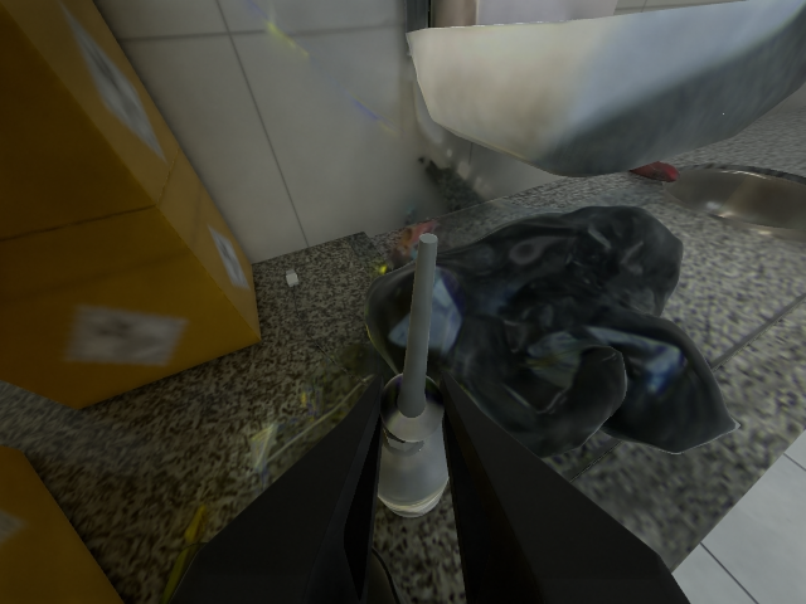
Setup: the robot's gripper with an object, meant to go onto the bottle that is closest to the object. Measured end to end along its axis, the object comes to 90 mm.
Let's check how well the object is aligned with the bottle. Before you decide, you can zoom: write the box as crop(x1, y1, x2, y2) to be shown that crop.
crop(270, 240, 500, 470)
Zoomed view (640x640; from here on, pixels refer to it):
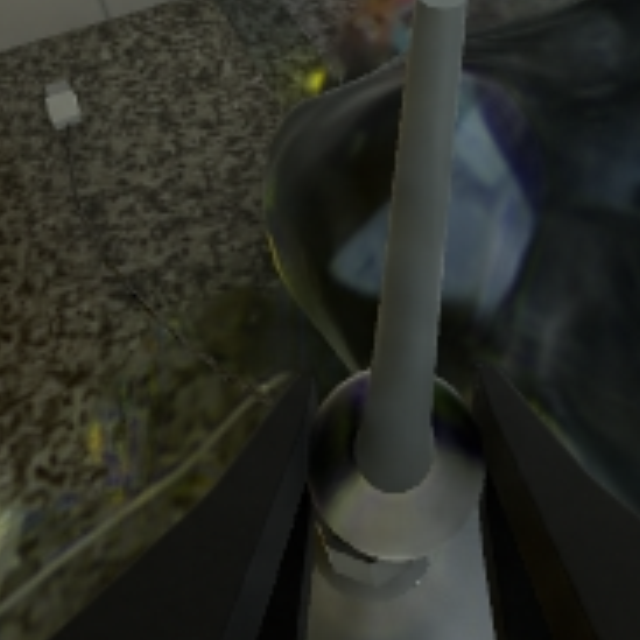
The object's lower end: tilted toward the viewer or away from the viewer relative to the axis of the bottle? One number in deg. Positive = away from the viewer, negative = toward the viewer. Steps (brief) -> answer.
Lower end at (396, 472)
50 mm back along its center line: (391, 410)
If it were straight, that would be at (387, 300)
The difference has a component of 103.1 px toward the viewer
At about 8.62 px/mm, that's 103.1 / 8.62 = 12.0 mm
Its rear end leans asin(12.0 / 50) = 14° that way, so its lower end points away from the viewer
Answer: 14
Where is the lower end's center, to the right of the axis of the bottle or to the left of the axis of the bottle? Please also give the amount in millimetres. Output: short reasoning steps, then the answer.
Lower end at (396, 472), bottle at (368, 500)
Gap along the axis ≈ 11.5 mm
Pushed straight on, it lands at (397, 497)
Its miss has a component of 29.4 px to the right
Scale that way ≈ 5.82 px/mm
Offset = 29.4 / 5.82 = 5.1 mm
Answer: 5.1 mm right
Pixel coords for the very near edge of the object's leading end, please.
(406, 560)
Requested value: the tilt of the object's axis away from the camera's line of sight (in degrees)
7
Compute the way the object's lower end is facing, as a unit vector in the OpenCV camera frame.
[0.04, 0.49, 0.87]
